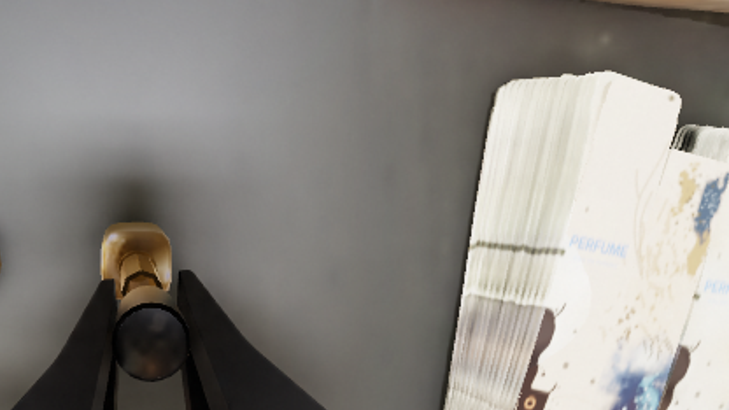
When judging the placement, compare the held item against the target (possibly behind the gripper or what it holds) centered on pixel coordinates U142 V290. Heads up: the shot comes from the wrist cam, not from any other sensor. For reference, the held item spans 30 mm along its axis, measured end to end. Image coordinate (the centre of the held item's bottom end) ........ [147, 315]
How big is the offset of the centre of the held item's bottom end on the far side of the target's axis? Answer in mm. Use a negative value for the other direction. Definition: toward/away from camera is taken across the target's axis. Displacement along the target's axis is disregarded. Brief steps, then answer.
Leading end at [147, 315], target at [142, 290]
Gap along the axis ≈ 11.2 mm
Pushed straight on, it lands at [144, 302]
Its miss has a component of 12.4 px farther from the camera
Scale that way ≈ 3.39 px/mm
Offset = 12.4 / 3.39 = 3.7 mm
Answer: 3.7

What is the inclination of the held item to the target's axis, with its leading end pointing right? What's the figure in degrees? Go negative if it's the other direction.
1

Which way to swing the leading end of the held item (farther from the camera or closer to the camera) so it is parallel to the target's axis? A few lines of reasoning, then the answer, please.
Leading end at [147, 315]
20 mm back along its center line: [150, 332]
If it were straight, that would be at [154, 345]
The difference has a component of 13.0 px closer to the camera
At about 4.38 px/mm, that's 13.0 / 4.38 = 3.0 mm
Its back end leans asin(3.0 / 20) = 9° that way, so its leading end points farther from the camera
Answer: Closer

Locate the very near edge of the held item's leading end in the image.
[141, 285]

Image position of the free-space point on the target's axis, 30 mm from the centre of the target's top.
[149, 327]

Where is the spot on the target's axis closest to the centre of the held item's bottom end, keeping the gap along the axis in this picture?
[144, 302]
